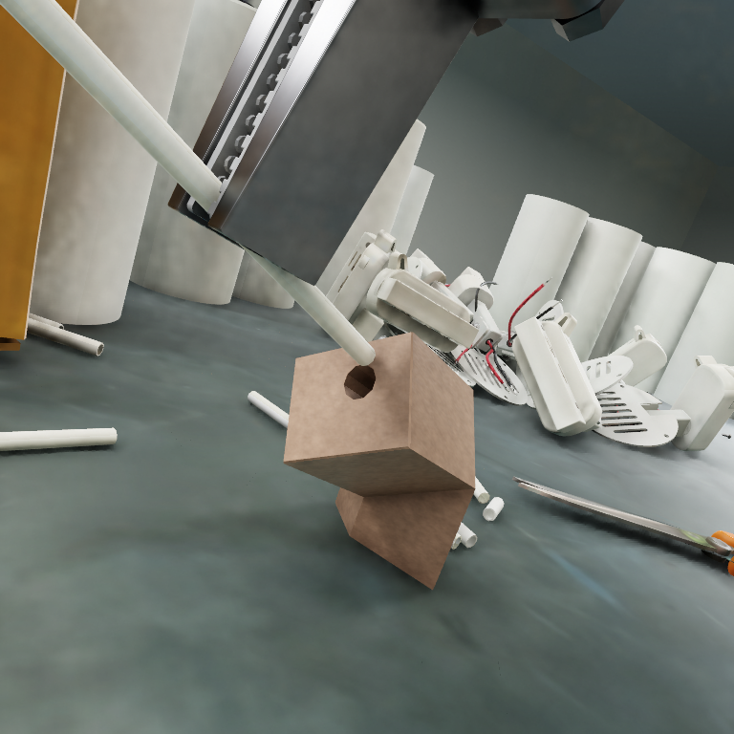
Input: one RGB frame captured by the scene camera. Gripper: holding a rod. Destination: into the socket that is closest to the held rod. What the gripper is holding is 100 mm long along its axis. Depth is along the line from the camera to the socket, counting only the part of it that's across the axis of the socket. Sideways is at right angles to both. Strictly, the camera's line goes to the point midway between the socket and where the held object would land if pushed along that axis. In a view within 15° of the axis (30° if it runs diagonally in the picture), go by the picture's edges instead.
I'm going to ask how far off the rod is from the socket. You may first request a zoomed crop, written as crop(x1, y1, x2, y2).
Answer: crop(270, 280, 430, 440)
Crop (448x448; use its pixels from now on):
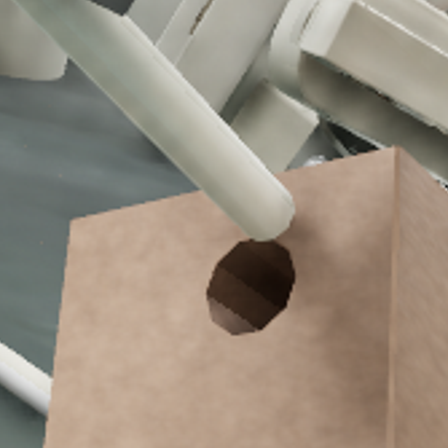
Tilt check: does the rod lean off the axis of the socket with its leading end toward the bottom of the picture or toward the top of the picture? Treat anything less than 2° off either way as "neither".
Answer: down
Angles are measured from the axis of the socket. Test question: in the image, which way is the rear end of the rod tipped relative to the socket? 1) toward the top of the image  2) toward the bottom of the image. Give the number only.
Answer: 1
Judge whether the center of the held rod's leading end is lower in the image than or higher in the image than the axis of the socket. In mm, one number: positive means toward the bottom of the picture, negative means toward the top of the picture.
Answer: -6.0
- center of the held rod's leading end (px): [268, 215]
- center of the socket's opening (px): [250, 285]
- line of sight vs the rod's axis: 41°
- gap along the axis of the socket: 2.6 mm
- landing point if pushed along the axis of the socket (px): [283, 227]
